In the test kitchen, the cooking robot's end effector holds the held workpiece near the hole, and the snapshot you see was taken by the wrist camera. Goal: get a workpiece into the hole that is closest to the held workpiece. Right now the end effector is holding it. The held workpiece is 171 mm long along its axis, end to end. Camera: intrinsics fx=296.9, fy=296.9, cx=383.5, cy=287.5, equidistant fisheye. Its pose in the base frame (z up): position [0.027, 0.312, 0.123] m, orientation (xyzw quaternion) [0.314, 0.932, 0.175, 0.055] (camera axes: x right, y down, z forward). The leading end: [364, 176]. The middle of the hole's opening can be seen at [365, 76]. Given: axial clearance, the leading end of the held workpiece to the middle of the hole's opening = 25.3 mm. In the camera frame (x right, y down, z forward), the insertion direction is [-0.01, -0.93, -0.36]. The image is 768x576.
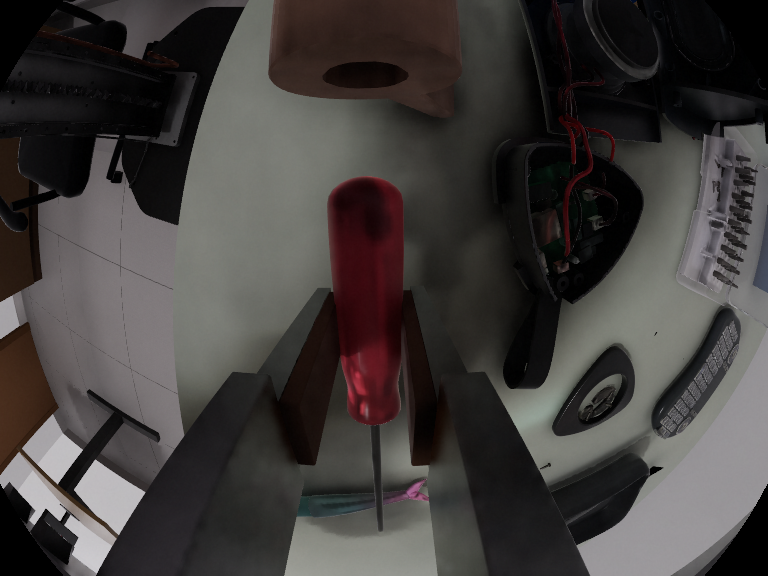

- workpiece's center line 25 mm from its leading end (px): [367, 278]
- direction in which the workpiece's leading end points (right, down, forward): [-0.02, -0.94, -0.35]
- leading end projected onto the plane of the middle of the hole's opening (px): [363, 73]
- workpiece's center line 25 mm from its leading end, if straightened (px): [366, 278]
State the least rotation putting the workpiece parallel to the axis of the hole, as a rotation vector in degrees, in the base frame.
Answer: [0, 0, 0]
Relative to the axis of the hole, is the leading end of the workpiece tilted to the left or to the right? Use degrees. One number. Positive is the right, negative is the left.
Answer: 0
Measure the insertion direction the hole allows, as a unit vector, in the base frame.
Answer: [-0.60, -0.80, 0.00]
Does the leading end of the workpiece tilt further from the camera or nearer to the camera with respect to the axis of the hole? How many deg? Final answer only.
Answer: 1° further
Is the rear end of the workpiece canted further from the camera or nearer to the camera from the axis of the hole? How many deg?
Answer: 1° nearer
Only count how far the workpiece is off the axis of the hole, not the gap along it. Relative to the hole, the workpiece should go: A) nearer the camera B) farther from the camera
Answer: B
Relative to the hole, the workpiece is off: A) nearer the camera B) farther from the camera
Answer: A
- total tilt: 1°
